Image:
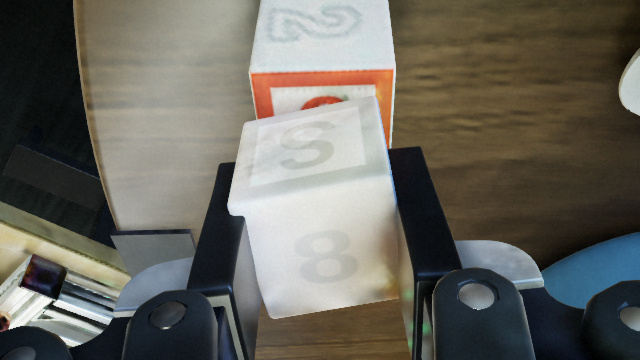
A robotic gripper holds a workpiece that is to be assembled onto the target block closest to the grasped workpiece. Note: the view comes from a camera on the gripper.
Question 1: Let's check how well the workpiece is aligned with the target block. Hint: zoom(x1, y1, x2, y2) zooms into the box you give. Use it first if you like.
zoom(150, 20, 490, 360)
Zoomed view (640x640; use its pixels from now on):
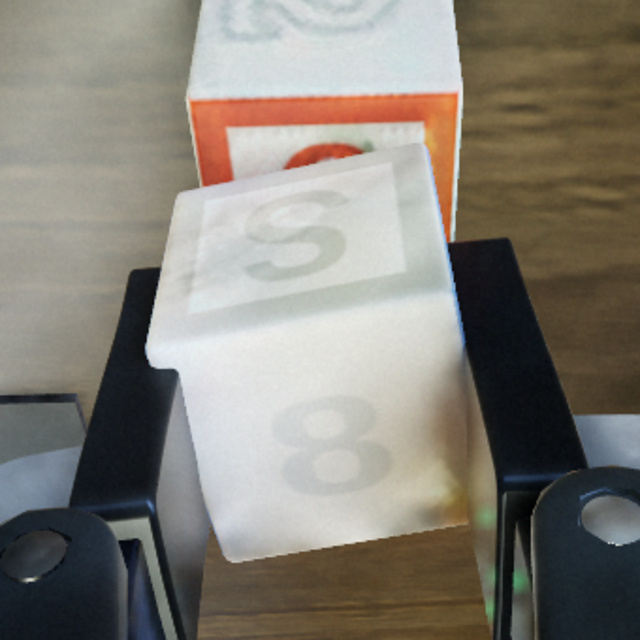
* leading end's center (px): [326, 271]
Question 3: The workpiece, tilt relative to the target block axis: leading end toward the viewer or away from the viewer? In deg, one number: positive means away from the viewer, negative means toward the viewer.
+14
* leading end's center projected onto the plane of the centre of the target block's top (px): [326, 245]
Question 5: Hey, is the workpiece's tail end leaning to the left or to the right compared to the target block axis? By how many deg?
0 deg
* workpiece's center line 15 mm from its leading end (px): [327, 346]
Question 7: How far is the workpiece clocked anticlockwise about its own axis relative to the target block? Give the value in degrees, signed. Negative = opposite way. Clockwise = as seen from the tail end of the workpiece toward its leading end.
+10
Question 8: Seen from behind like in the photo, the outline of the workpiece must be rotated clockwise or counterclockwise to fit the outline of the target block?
clockwise
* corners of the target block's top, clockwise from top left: [182, 97], [465, 87], [452, 284], [214, 290]
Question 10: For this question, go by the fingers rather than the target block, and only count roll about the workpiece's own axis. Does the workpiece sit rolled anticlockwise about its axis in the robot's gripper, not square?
yes
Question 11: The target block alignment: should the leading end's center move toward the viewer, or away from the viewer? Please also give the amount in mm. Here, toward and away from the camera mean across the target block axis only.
7.6 mm toward
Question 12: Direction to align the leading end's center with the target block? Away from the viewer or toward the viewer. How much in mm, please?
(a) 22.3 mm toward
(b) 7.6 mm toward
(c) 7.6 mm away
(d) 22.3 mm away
b
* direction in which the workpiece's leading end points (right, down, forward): [0.00, -0.55, 0.84]
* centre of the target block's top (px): [328, 198]
